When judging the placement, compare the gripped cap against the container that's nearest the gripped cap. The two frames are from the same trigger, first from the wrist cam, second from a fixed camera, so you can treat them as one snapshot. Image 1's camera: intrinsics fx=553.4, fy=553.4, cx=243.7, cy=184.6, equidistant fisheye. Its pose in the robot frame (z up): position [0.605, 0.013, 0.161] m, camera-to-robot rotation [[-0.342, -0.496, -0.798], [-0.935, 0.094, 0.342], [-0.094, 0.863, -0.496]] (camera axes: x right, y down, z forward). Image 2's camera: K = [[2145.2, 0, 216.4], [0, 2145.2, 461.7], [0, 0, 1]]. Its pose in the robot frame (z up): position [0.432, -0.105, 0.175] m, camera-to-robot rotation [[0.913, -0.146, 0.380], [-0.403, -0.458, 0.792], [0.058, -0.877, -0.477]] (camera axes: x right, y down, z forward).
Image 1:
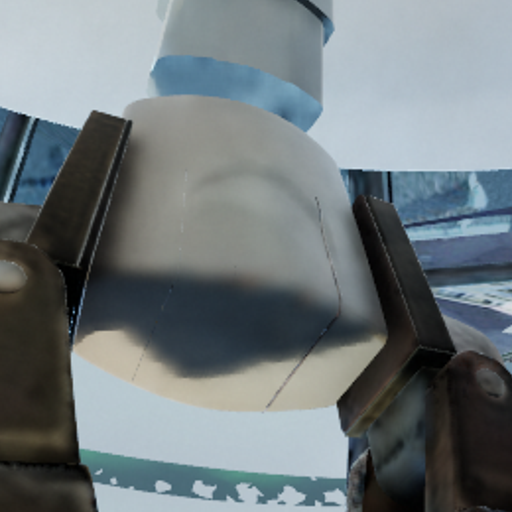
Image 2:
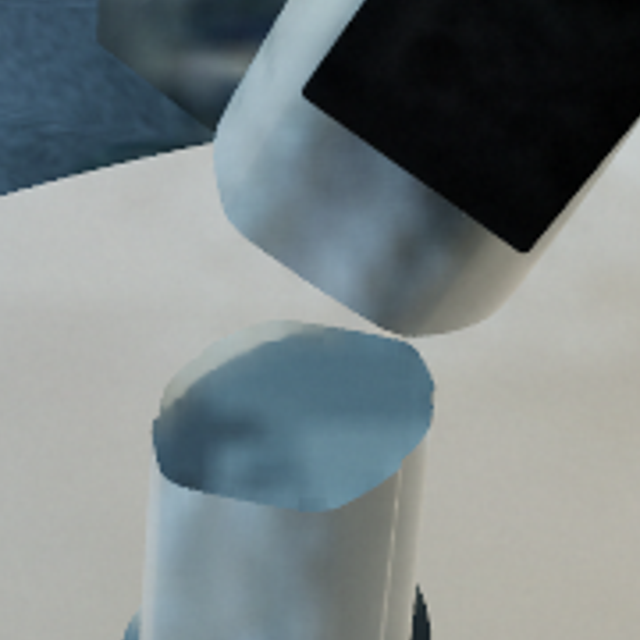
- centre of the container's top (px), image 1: (233, 101)
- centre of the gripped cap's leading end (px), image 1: (224, 168)
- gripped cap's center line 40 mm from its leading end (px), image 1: (224, 325)
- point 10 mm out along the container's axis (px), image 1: (228, 138)
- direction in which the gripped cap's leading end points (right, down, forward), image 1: [-0.03, -0.57, 0.82]
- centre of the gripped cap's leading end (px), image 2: (371, 200)
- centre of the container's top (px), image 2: (298, 403)
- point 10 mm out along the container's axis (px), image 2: (306, 307)
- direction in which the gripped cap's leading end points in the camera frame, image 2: [-0.48, 0.72, 0.49]
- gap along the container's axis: 2.09 cm
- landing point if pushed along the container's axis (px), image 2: (350, 406)
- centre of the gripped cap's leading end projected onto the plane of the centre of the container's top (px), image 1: (235, 87)

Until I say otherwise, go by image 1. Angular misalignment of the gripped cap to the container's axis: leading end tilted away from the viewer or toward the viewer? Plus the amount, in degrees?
away, 25.7°

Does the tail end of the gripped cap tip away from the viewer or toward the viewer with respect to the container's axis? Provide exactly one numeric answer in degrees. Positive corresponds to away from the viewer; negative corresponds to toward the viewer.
-25.7

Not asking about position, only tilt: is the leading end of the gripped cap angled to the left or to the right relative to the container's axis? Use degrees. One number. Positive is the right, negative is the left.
-4.2

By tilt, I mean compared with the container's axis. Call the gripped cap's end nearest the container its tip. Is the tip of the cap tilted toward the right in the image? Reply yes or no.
no

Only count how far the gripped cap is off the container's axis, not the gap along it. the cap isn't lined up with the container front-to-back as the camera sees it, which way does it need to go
back, away from the camera

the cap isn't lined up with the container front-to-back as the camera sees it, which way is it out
forward, toward the camera
